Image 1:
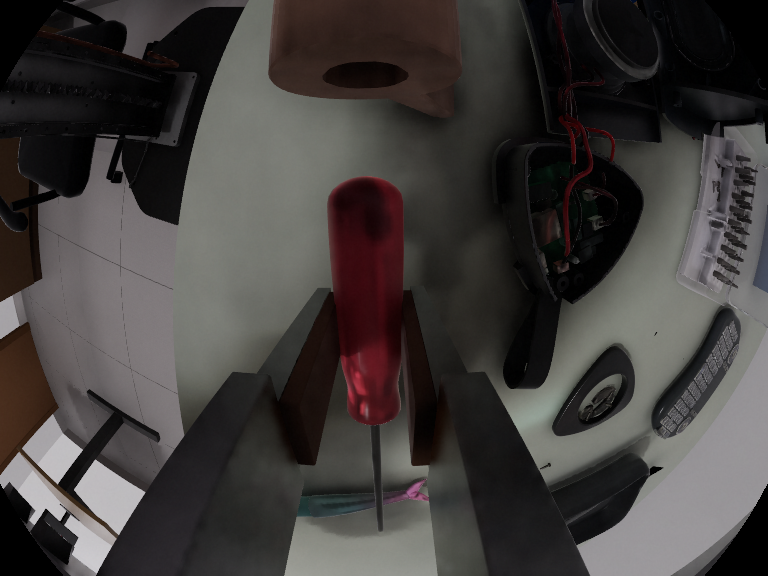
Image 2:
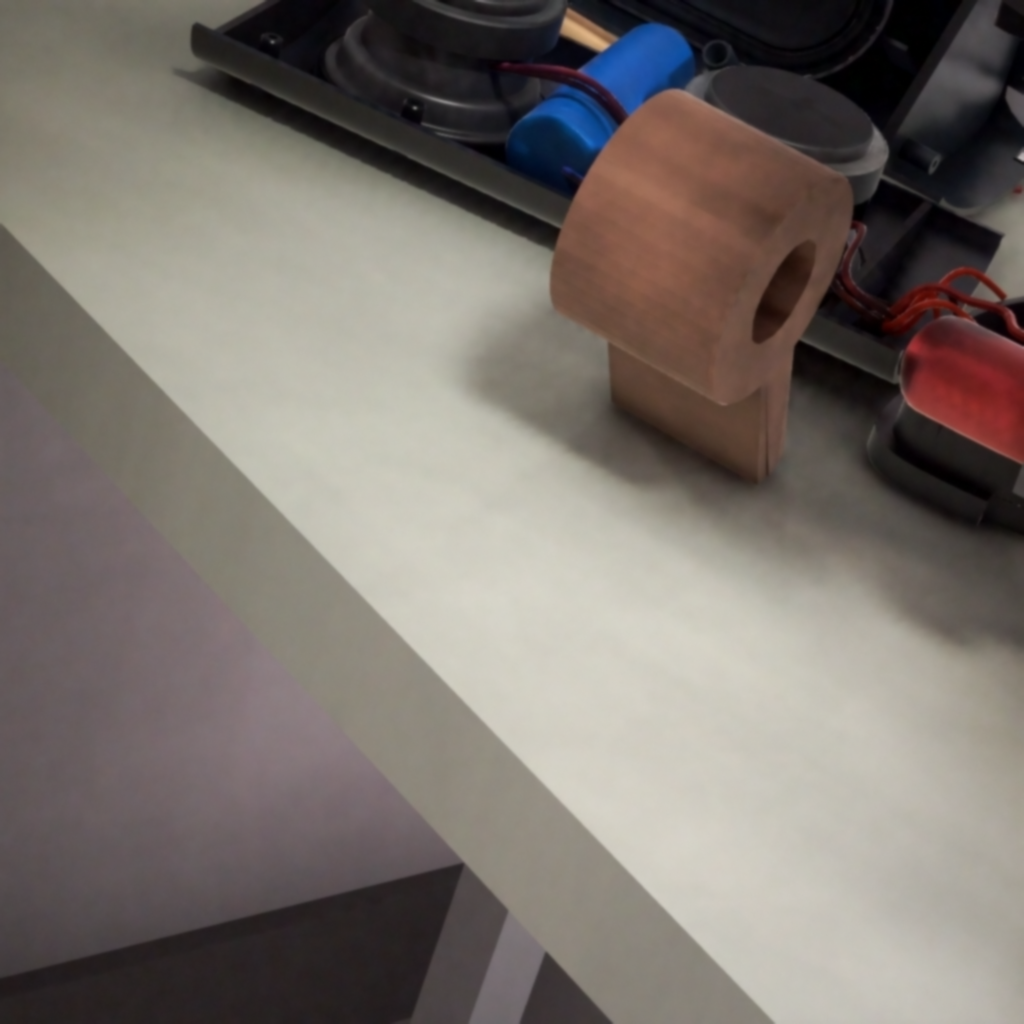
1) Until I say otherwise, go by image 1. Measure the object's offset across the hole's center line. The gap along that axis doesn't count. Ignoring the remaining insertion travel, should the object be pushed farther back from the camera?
Yes.
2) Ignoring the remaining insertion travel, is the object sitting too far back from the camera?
No.
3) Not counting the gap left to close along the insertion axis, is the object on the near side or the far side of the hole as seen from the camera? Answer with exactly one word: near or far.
near
